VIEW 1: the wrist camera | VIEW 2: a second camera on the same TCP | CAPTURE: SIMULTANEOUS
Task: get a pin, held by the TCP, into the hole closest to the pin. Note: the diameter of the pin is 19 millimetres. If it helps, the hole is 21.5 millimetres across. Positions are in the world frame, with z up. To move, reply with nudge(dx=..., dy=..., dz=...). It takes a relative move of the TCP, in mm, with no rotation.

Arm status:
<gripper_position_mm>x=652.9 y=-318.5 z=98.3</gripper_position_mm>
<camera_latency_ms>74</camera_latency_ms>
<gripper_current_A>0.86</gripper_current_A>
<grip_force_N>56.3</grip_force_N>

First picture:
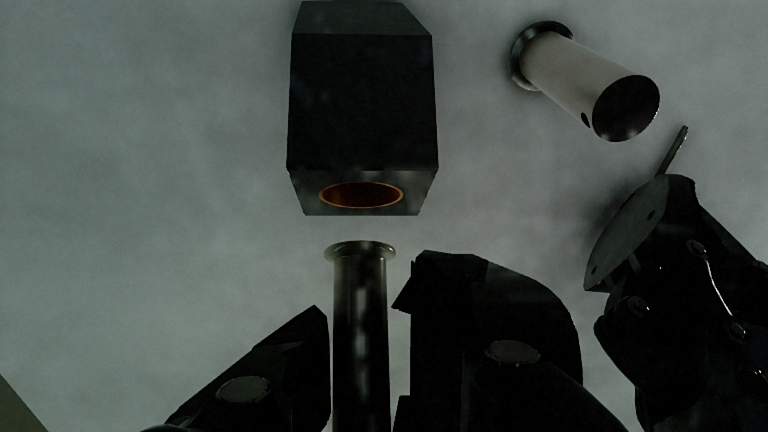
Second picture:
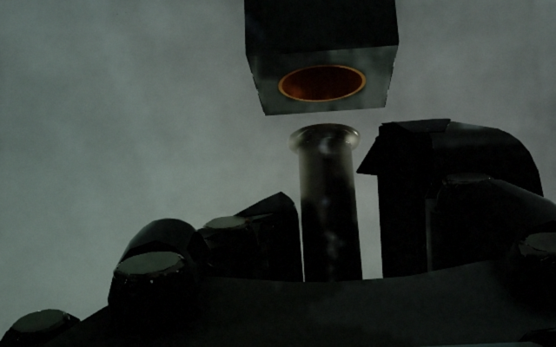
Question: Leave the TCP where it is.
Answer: nudge(dx=0.0, dy=0.0, dz=0.0)
